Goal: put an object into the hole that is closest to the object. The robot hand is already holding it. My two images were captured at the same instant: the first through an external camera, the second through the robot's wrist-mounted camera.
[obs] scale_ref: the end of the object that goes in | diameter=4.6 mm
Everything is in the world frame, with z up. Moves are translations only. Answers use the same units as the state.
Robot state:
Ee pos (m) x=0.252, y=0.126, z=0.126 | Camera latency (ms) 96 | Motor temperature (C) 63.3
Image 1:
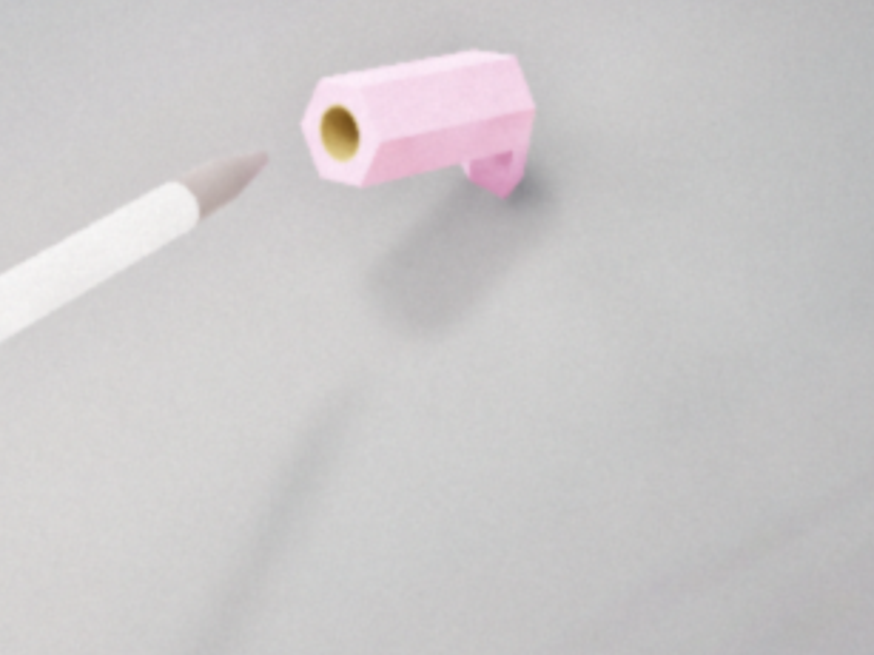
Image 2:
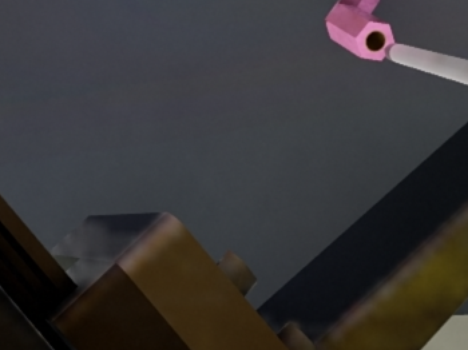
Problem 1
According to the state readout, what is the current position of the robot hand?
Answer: x=0.252, y=0.126, z=0.126
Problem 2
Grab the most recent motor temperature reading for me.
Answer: 63.3 C
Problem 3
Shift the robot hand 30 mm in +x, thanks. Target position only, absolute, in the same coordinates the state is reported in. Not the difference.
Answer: x=0.282, y=0.126, z=0.126
